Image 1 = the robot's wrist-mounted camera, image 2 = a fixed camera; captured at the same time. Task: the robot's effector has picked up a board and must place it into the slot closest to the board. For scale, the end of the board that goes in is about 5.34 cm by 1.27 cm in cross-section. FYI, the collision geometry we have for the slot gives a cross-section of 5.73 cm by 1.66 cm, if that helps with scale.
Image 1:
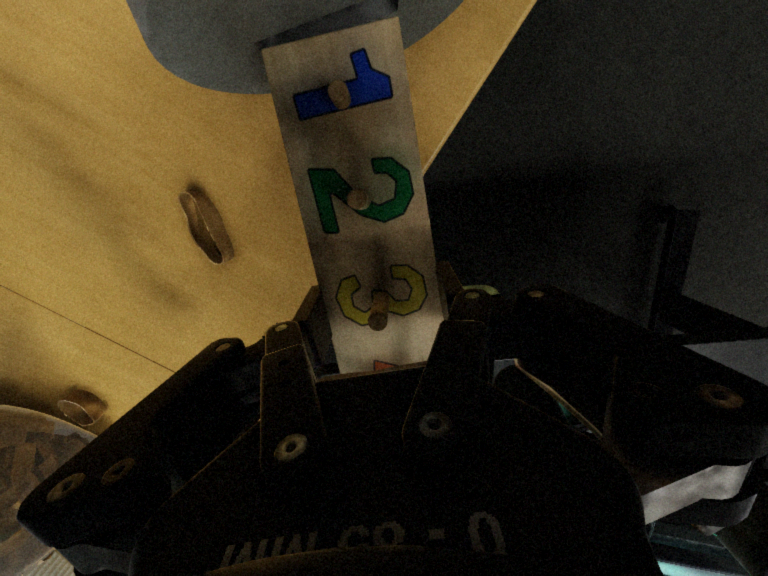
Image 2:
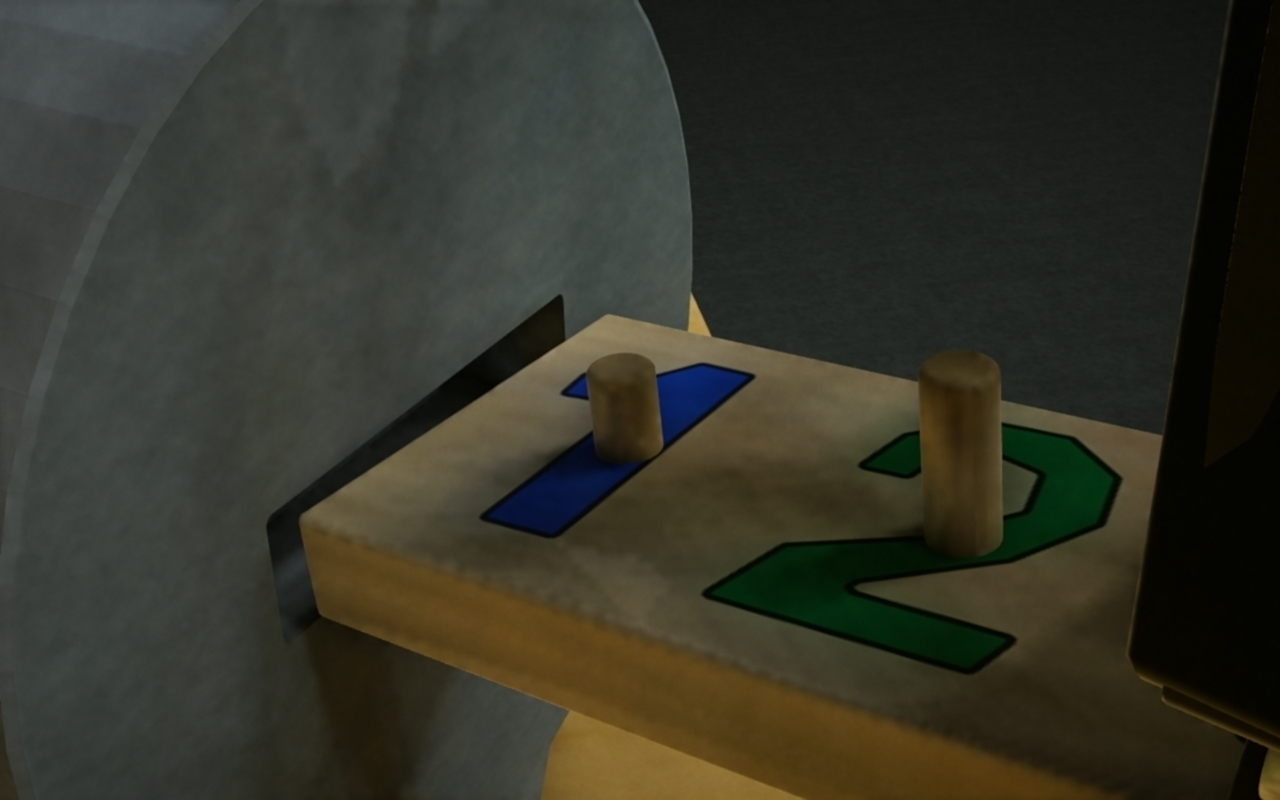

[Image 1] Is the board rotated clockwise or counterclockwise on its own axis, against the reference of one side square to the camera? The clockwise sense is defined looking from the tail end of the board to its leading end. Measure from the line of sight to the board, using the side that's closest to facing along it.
counterclockwise
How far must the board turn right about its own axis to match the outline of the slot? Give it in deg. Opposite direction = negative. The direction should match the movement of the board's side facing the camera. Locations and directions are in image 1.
0
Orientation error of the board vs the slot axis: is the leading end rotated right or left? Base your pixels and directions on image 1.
right
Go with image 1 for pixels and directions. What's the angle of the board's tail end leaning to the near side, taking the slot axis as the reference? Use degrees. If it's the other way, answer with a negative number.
+5
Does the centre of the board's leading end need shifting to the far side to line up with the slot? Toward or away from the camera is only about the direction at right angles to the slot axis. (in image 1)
yes
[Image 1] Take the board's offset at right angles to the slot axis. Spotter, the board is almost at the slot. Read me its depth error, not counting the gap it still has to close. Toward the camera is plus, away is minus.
+2.1 mm
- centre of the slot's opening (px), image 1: (328, 26)
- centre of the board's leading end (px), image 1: (331, 40)
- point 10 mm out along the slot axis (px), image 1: (336, 55)
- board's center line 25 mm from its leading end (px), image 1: (344, 109)
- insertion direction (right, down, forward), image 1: [-0.29, -0.91, -0.31]
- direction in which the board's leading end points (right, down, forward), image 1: [-0.19, -0.96, -0.23]
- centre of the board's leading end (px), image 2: (472, 452)
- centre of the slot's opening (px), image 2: (435, 454)
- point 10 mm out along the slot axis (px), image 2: (507, 476)
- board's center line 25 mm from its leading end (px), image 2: (649, 503)
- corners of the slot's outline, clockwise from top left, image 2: (264, 519), (563, 291), (568, 404), (284, 648)
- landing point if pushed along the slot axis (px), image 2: (432, 440)
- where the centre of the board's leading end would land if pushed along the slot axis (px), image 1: (326, 24)
